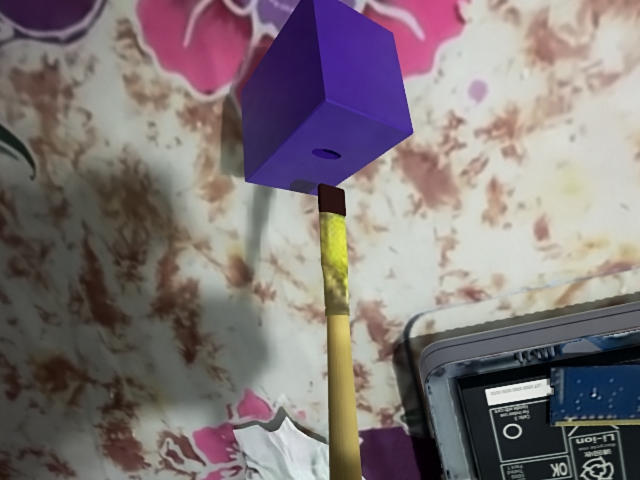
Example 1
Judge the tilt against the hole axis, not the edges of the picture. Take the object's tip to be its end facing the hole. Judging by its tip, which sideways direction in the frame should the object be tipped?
Left
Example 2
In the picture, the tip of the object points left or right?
right
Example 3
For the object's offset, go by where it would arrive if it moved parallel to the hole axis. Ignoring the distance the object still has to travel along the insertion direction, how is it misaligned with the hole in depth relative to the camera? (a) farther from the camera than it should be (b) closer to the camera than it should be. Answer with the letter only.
a
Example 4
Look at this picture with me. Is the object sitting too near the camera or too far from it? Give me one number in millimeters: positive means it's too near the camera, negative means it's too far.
-1.6 mm
